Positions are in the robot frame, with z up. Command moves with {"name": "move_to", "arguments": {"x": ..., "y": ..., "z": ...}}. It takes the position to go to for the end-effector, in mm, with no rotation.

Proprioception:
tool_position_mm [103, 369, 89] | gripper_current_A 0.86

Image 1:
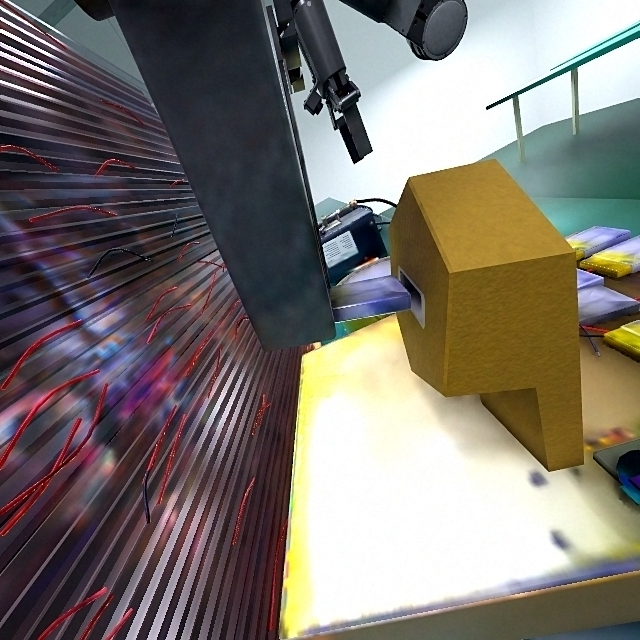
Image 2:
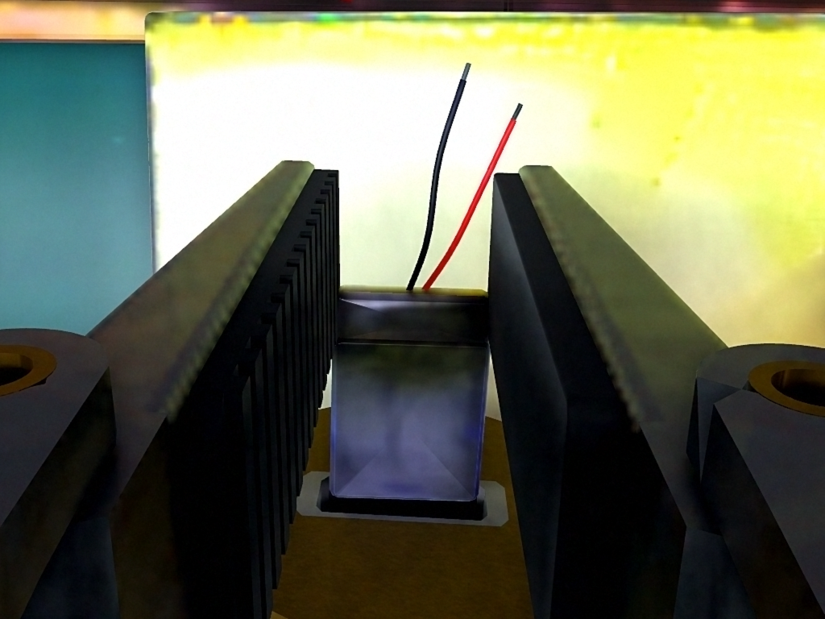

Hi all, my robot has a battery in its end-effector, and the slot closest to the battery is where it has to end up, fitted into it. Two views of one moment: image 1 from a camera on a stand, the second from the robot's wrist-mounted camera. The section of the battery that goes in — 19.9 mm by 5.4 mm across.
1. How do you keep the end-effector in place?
{"name": "move_to", "arguments": {"x": 103, "y": 369, "z": 89}}
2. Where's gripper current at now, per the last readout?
0.86 A
